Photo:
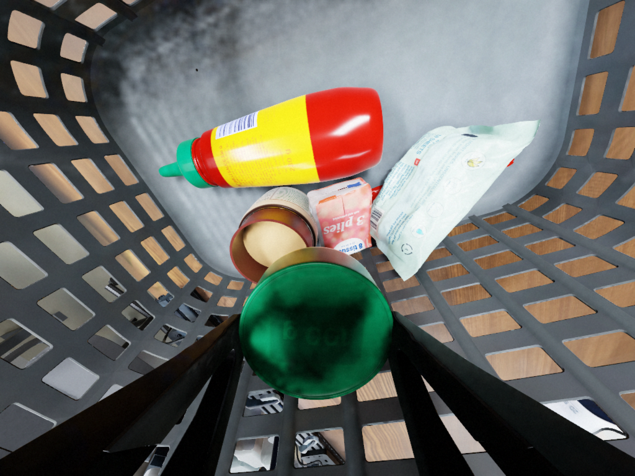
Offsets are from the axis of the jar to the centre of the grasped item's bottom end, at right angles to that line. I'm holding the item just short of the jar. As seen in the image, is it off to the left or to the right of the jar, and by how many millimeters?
To the right, 34.5 mm

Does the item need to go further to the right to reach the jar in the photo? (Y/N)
N

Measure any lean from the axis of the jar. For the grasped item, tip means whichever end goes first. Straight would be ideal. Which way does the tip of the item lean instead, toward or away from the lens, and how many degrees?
Away from the lens, 15.9°

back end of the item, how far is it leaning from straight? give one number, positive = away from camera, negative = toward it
-15.9°

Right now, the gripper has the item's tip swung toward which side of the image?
Right

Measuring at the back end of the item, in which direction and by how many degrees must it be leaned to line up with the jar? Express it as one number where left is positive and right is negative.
-2.5°

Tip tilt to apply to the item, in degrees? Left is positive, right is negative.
+2.5°
